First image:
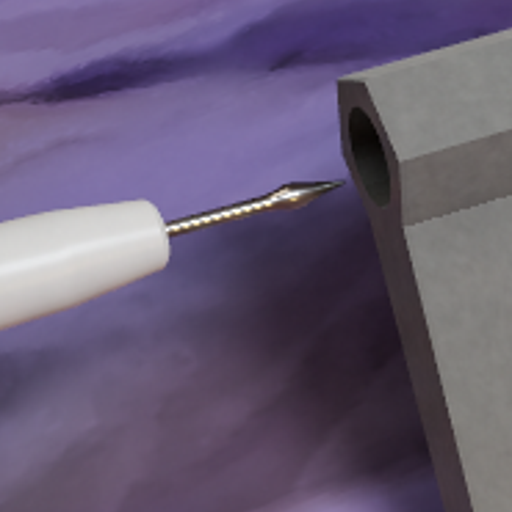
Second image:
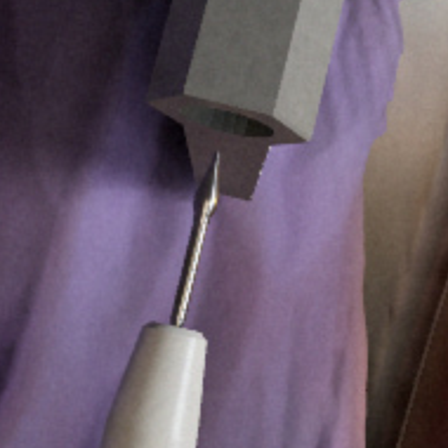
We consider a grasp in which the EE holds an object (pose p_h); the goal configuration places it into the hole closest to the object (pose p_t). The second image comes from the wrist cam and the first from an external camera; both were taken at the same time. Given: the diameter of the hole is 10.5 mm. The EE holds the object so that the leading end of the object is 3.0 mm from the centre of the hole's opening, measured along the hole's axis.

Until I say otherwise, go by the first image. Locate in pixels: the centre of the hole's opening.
[369, 157]
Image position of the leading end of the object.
[344, 181]
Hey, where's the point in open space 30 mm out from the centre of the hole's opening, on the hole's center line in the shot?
[81, 241]
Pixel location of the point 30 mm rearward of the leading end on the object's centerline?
[55, 260]
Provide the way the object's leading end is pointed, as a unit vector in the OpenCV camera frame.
[0.92, -0.26, 0.28]
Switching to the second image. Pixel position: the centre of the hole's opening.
[227, 122]
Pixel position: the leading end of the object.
[217, 150]
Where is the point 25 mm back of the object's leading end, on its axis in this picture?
[163, 380]
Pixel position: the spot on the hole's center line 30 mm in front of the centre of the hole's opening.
[156, 400]
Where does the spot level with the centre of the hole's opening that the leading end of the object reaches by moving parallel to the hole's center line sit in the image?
[224, 125]
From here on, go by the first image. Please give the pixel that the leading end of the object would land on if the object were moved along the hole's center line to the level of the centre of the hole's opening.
[372, 173]
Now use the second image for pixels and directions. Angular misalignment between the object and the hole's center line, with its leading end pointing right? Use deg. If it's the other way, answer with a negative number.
-1
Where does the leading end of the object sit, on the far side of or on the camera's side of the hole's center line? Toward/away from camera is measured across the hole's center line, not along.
far side
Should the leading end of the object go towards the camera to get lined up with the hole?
yes
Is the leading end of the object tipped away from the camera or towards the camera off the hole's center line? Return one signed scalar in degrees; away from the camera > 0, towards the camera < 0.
1
